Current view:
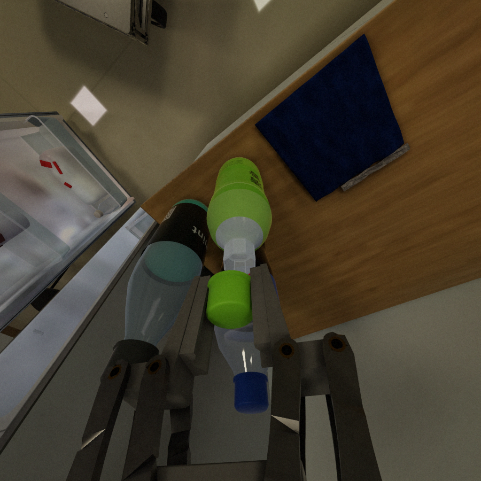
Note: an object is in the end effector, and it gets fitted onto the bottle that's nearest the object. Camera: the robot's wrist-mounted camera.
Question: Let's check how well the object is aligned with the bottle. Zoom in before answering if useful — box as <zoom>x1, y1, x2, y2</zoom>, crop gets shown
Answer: <zoom>170, 220, 290, 340</zoom>
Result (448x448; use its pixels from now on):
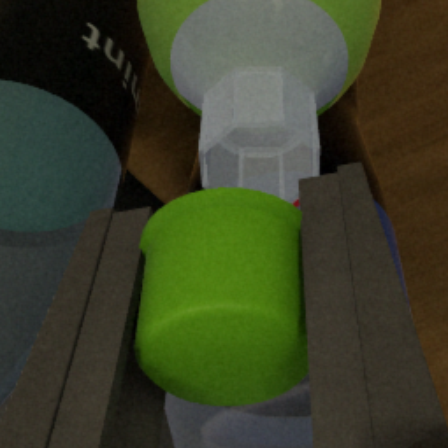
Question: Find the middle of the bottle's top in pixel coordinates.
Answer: [259, 167]
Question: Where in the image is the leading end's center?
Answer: [229, 249]
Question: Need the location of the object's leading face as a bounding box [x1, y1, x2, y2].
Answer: [139, 187, 317, 303]
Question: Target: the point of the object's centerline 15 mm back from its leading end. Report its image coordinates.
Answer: [228, 320]
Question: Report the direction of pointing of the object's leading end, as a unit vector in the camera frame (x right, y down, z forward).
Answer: [-0.02, -0.60, 0.80]
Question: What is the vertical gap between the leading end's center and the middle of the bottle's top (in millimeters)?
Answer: 22.0
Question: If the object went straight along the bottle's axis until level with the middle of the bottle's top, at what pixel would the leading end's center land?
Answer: [232, 168]
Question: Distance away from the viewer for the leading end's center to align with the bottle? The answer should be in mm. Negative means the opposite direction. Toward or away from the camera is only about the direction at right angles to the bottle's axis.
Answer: -0.3
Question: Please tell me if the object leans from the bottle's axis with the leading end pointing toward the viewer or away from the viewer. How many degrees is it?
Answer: 1.8° toward
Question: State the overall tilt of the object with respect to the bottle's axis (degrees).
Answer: 2.0
